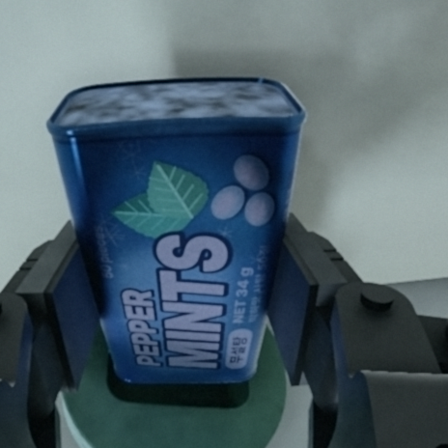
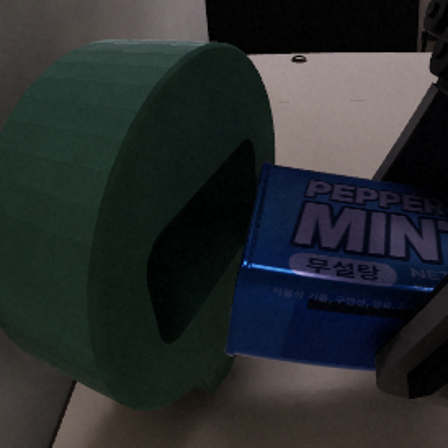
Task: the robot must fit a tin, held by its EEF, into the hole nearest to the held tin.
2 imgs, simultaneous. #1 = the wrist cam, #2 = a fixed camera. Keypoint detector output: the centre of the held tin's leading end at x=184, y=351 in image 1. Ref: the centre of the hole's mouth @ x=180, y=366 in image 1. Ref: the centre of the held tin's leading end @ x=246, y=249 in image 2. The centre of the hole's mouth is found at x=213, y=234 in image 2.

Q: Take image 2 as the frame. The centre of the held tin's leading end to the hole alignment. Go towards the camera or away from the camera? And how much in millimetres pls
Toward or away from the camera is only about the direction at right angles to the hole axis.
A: towards, 1.8 mm

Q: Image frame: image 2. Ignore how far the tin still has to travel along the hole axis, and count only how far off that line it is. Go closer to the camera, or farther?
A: Closer.

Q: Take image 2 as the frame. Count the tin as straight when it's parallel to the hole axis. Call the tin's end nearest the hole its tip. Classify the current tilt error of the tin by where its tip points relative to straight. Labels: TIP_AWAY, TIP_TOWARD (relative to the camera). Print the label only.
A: TIP_TOWARD

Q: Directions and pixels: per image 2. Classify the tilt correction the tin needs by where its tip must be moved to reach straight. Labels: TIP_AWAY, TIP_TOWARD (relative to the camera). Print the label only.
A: TIP_AWAY

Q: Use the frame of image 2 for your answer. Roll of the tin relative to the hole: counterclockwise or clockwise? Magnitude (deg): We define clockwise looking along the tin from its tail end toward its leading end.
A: clockwise, 1 degree

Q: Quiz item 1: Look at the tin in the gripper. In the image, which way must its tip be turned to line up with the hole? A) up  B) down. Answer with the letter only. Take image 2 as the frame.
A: A

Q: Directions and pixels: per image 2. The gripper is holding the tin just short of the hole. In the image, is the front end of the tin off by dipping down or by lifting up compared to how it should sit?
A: down
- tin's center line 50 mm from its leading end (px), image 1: x=184, y=220
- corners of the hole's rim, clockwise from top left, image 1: x=111, y=321, x=244, y=335, x=250, y=408, x=104, y=399
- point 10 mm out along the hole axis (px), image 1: x=188, y=354
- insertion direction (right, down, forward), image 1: [-0.22, 0.59, 0.78]
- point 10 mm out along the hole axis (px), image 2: x=260, y=245
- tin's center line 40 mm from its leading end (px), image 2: x=434, y=276
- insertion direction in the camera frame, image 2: [-0.89, -0.13, 0.44]
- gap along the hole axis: 6.8 mm
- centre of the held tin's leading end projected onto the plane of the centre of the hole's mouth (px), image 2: x=215, y=242
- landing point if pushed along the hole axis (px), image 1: x=179, y=359

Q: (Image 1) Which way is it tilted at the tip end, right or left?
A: right
